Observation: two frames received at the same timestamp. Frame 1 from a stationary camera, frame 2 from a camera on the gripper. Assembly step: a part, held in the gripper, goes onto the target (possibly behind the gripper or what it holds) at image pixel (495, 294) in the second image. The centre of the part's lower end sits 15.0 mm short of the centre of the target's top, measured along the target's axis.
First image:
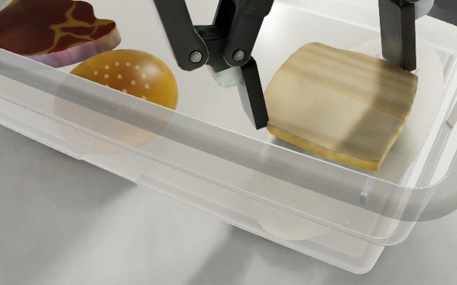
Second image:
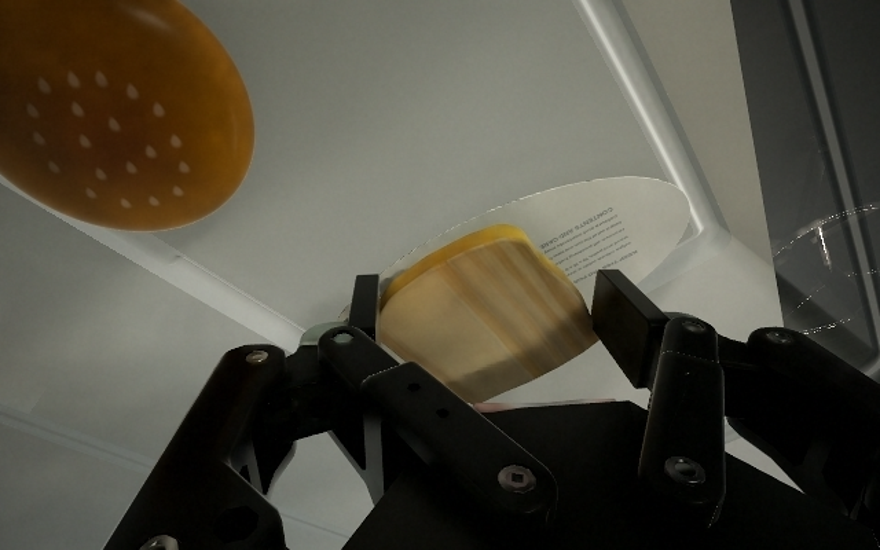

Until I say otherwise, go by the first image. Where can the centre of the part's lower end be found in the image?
(336, 105)

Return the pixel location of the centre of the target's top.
(351, 125)

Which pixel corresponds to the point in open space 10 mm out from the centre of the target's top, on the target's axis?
(352, 113)

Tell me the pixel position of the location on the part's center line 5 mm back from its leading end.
(336, 98)

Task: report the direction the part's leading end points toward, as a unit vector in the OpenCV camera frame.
[0.13, 0.57, 0.81]

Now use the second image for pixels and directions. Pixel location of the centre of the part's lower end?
(484, 314)

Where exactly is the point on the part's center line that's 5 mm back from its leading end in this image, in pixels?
(486, 325)

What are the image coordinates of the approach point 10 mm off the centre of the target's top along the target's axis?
(499, 313)

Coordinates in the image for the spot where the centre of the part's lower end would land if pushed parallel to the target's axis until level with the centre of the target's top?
(478, 285)

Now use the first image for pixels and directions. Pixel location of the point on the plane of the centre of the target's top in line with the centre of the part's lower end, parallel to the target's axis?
(335, 123)

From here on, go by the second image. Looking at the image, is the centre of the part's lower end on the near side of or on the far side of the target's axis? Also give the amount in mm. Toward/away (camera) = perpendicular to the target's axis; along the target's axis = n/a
6.2 mm to the near side

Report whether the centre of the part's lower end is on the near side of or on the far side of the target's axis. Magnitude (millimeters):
6.2 mm to the near side

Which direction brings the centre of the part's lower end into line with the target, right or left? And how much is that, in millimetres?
5.3 mm right
